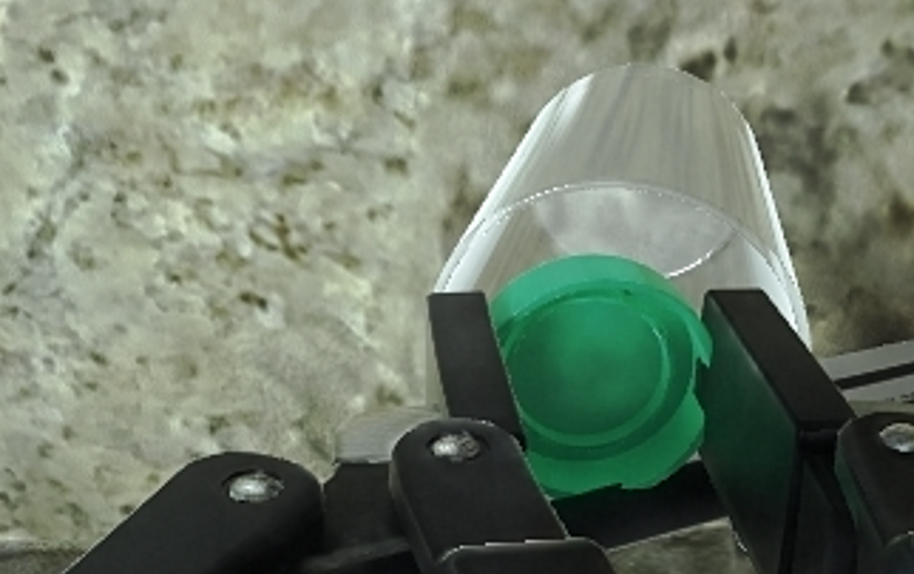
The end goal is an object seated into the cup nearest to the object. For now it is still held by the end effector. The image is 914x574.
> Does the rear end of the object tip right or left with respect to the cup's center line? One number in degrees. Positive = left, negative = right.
-14
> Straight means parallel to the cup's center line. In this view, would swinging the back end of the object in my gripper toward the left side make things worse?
No
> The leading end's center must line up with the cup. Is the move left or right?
right
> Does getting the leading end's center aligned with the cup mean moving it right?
yes
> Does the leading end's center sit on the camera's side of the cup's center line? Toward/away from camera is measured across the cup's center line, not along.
yes
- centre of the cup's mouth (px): (610, 358)
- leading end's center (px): (583, 362)
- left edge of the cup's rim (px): (433, 328)
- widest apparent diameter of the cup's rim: 367 px
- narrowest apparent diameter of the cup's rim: 319 px
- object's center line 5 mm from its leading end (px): (590, 379)
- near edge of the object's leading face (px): (599, 251)
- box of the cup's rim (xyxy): [435, 189, 799, 511]
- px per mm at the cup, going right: 7.3
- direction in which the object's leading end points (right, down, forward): [0.01, -0.38, 0.92]
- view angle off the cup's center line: 27 deg
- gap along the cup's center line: 16.3 mm
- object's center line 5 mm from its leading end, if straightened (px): (580, 380)
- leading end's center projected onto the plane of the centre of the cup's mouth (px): (593, 308)
